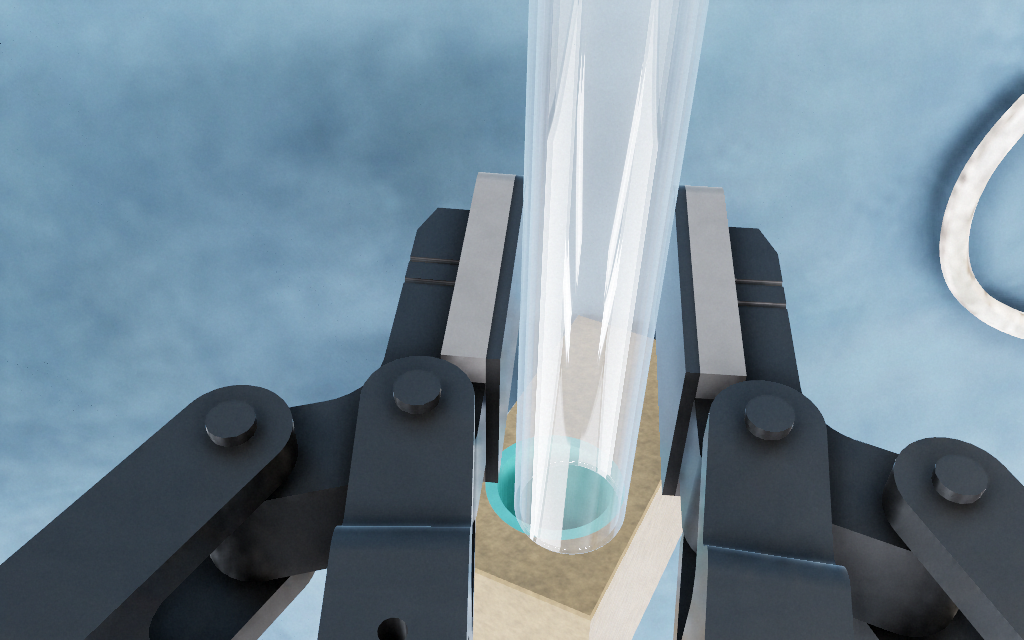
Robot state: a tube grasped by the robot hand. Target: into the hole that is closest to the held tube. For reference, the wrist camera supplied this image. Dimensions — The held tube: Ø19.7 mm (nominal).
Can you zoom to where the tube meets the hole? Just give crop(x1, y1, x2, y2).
crop(240, 60, 820, 640)
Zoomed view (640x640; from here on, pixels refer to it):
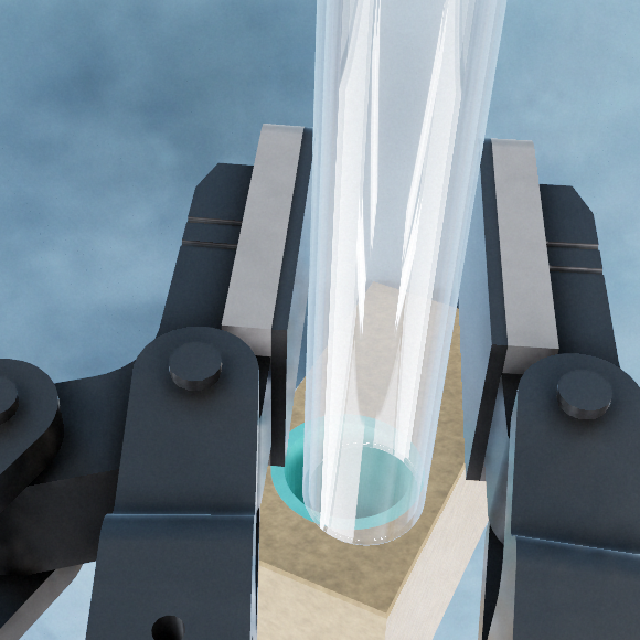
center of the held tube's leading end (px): (363, 493)
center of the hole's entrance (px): (347, 468)
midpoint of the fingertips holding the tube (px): (389, 225)
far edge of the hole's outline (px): (351, 423)
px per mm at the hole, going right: 6.0
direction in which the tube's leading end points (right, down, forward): [-0.01, 0.69, 0.72]
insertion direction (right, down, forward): [-0.02, 0.78, 0.63]
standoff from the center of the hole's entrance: 2 mm
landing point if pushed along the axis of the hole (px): (363, 499)
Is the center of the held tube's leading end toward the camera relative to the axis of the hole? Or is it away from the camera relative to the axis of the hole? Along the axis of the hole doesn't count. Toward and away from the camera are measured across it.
toward
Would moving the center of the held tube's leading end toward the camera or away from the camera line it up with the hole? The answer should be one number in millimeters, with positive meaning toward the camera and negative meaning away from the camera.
-6
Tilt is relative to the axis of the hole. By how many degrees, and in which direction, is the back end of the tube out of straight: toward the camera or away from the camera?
7°, toward the camera
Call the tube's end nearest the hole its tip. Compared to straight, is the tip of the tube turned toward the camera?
No
